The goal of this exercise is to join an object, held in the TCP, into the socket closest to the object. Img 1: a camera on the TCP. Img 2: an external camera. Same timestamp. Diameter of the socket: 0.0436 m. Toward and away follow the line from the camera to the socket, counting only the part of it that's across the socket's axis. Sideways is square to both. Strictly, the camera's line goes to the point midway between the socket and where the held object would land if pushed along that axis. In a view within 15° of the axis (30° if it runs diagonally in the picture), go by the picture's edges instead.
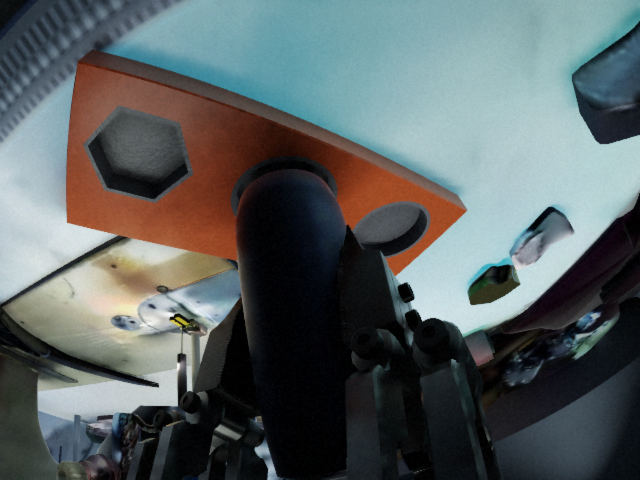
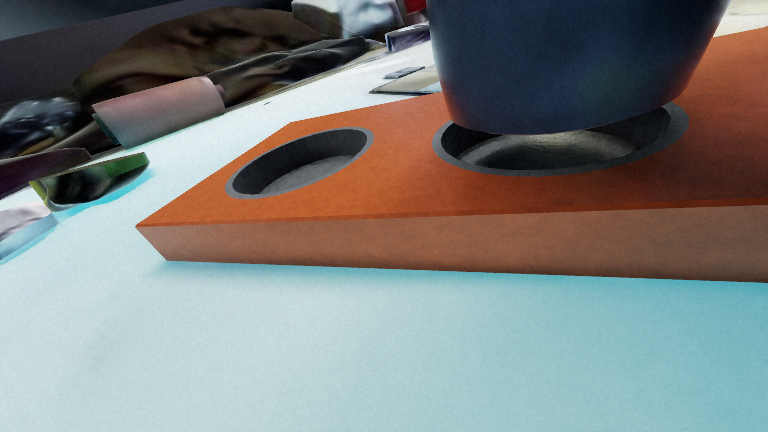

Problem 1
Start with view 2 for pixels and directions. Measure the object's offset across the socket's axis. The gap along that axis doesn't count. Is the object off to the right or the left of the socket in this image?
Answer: The right
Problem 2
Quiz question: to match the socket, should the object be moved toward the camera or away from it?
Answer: Away from it
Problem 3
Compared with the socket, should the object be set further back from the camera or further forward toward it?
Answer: Further back
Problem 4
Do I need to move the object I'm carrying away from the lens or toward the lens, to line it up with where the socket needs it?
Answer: I need to move it away from the lens.
